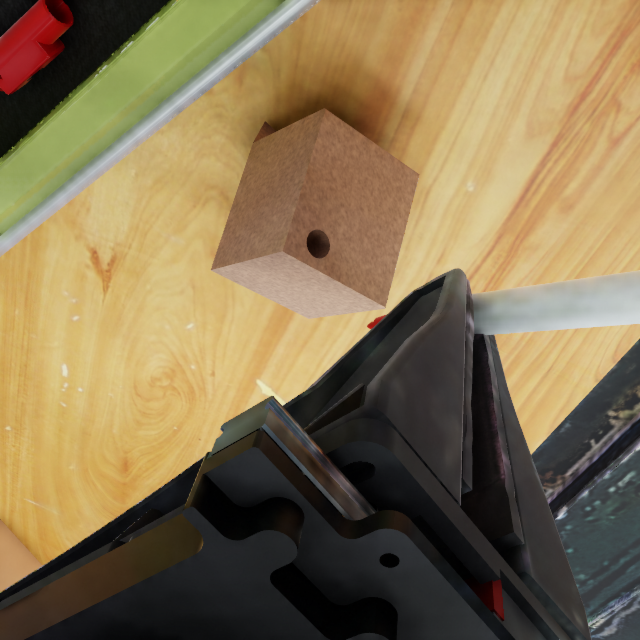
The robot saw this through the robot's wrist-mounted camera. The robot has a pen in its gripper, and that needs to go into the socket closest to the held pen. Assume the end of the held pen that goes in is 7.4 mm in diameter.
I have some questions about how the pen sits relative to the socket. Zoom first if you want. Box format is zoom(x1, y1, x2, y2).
zoom(200, 160, 490, 450)
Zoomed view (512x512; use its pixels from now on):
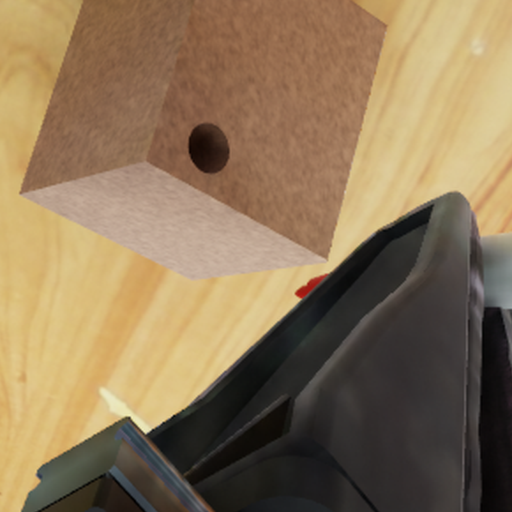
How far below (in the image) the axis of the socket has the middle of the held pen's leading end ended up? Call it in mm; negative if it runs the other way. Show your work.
Leading end at (297, 293), socket at (208, 148)
Gap along the axis ≈ 8.6 mm
Pushed straight in, it lands at (262, 297)
Its miss has a component of 156.1 px down in the image
Scale that way ≈ 6.3 px/mm
Offset = 156.1 / 6.3 = 24.8 mm
Answer: +24.8
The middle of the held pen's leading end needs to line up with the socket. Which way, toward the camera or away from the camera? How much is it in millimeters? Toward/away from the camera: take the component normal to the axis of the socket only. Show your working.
Leading end at (297, 293), socket at (208, 148)
Gap along the axis ≈ 8.6 mm
Pushed straight in, it lands at (262, 297)
Its miss has a component of 26.6 px away from the camera
Scale that way ≈ 4.91 px/mm
Offset = 26.6 / 4.91 = 5.4 mm
Answer: toward, 5.4 mm
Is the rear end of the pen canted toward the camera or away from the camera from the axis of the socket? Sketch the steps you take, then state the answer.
Leading end at (297, 293)
30 mm back along its center line: (427, 279)
If it were straight, that would be at (439, 278)
The difference has a component of 11.4 px toward the camera
At about 5.09 px/mm, that's 11.4 / 5.09 = 2.2 mm
Its rear end leans asin(2.2 / 30) = 4° that way, so its leading end points away from the camera
Answer: toward
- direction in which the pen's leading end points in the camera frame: [-0.54, 0.07, 0.84]
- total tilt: 4 deg
